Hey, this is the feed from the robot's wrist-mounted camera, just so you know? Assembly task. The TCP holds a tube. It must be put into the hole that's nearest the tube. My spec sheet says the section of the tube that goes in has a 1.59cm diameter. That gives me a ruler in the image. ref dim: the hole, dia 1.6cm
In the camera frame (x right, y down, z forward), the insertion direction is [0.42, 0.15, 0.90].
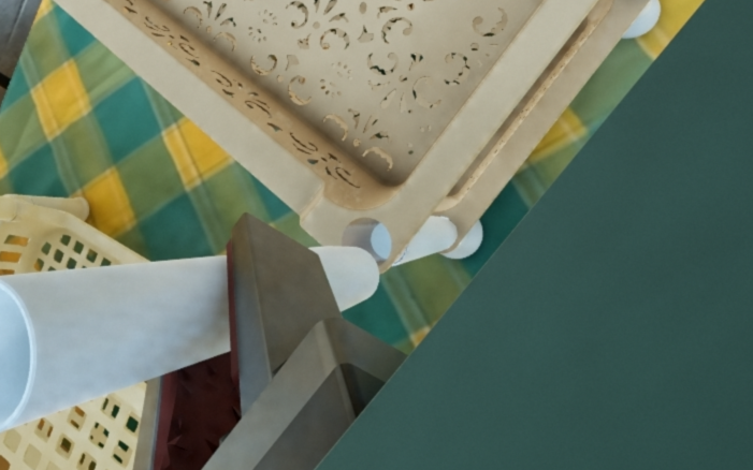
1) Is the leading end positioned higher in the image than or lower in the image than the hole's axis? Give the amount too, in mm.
Lower, 8.2 mm
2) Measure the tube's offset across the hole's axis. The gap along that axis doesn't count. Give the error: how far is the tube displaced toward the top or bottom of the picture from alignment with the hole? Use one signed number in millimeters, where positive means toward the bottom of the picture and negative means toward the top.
+8.2 mm
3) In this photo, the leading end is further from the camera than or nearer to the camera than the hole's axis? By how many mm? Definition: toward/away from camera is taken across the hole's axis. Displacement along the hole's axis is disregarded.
Nearer, 0.9 mm
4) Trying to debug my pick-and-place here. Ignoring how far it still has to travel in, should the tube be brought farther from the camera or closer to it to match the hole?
Farther
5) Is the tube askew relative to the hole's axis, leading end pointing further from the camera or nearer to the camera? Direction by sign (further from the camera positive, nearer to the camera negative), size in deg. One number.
-5
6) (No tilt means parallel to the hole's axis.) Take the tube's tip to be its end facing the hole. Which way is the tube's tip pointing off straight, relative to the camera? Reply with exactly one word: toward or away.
toward
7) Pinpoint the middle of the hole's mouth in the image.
(365, 243)
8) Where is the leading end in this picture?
(354, 273)
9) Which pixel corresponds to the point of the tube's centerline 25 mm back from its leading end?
(317, 281)
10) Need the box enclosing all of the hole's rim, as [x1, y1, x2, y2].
[341, 217, 391, 269]
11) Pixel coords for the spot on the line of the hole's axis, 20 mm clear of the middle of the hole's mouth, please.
(347, 245)
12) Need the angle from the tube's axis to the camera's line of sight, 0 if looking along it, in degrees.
22°
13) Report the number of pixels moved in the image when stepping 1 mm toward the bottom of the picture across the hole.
3.2
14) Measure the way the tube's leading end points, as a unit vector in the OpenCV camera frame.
[0.50, 0.13, 0.86]
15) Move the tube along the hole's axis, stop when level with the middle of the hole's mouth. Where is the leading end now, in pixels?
(373, 269)
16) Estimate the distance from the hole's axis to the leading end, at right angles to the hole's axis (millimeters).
8.3 mm
